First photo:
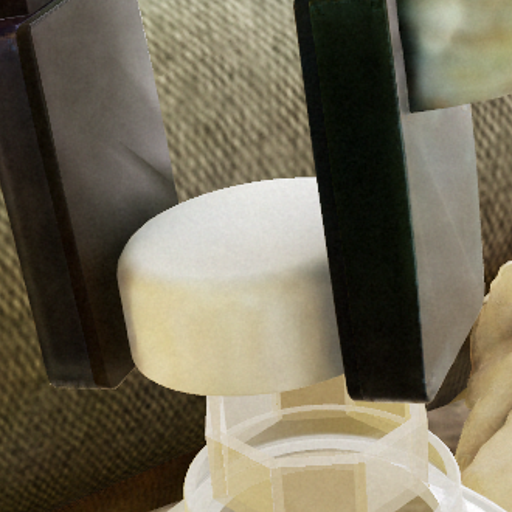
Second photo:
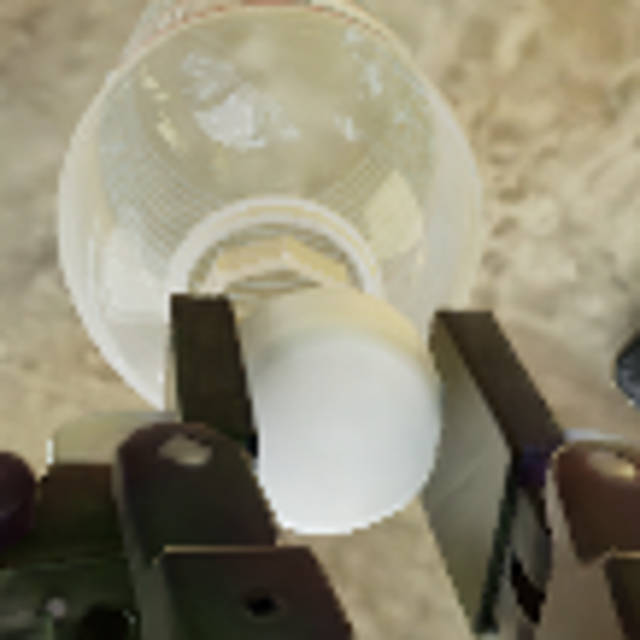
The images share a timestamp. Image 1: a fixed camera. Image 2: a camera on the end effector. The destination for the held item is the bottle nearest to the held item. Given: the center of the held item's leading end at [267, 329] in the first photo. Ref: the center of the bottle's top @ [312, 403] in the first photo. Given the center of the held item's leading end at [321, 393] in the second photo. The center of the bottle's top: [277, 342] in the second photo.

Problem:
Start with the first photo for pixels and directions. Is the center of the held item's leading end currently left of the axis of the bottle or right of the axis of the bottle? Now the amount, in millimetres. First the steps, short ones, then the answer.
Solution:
Leading end at [267, 329], bottle at [312, 403]
Gap along the axis ≈ 5.2 mm
Pushed straight on, it lands at [271, 373]
Its miss has a component of 38.1 px left
Scale that way ≈ 10.56 px/mm
Offset = 38.1 / 10.56 = 3.6 mm
Answer: left, 3.6 mm
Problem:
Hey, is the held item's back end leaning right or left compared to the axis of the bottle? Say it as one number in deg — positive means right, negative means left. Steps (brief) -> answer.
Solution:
Leading end at [267, 329]
10 mm back along its center line: [251, 235]
If it were straight, that would be at [259, 238]
The difference has a component of 7.8 px left
At about 10.89 px/mm, that's 7.8 / 10.89 = 0.7 mm
Its back end leans asin(0.7 / 10) = 4° that way, so its leading end points right
Answer: -4
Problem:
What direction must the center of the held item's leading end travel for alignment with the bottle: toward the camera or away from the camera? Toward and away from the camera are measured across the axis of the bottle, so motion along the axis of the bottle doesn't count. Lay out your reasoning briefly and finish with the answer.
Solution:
The first photo: leading end at [267, 329], bottle at [312, 403]
The second photo: leading end at [321, 393], bottle at [277, 342]
Let g be the gap along the axis, d the offset away from the first photo's camera, and s the offset to the right in the first photo
s ≈ -3.6 mm
In the first photo it looks 7.5 mm out along the axis: 0.83 g + 0.56 d + 0.01 s = 7.5
In the second photo it looks 6.3 mm out along the axis: 0.34 g + 0.91 d + 0.22 s = 6.3
Solving: g = 5.1 mm, d = 5.9 mm
Answer: toward
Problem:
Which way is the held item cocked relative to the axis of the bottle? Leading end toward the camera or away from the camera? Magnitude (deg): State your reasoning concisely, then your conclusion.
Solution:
If it were straight, the held item would be seen about 59° from end-on
It's seen about 64° from end-on
Its back end leans 64 - 59 = 5° away from the camera, so its leading end points toward the camera
Answer: toward, 5°
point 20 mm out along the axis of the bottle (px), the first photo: [298, 215]
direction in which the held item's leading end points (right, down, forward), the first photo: [0.26, 0.86, 0.44]
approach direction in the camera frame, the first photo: [0.20, 0.82, 0.53]
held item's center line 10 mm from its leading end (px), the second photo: [333, 432]
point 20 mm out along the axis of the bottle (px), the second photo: [279, 407]
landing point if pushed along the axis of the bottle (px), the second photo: [319, 377]
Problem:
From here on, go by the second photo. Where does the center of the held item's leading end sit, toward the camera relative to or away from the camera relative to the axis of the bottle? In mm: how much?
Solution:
away, 4.9 mm
